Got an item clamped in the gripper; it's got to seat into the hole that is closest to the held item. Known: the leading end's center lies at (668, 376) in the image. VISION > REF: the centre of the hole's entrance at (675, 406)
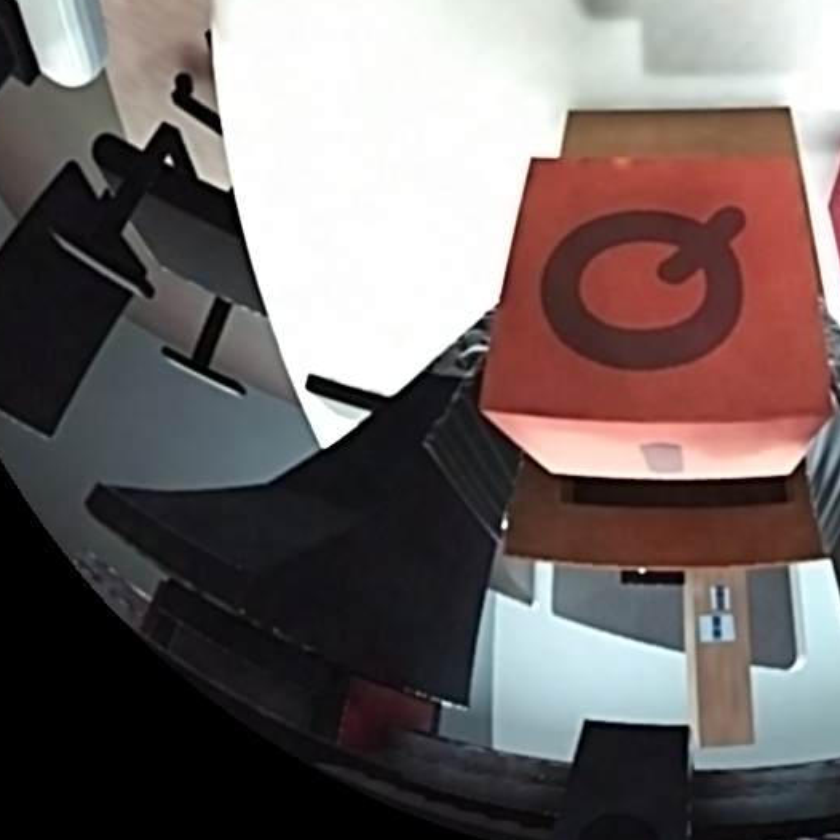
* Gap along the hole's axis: 16.8 mm

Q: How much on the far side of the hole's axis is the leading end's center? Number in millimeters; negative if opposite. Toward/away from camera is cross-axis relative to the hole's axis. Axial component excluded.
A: +2.6

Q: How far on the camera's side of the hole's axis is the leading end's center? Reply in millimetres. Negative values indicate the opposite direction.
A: -2.6

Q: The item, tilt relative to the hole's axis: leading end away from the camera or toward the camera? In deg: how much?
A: 0°
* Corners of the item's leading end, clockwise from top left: (570, 282), (768, 282), (789, 473), (551, 472)
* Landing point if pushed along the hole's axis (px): (672, 396)
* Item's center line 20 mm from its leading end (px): (664, 343)
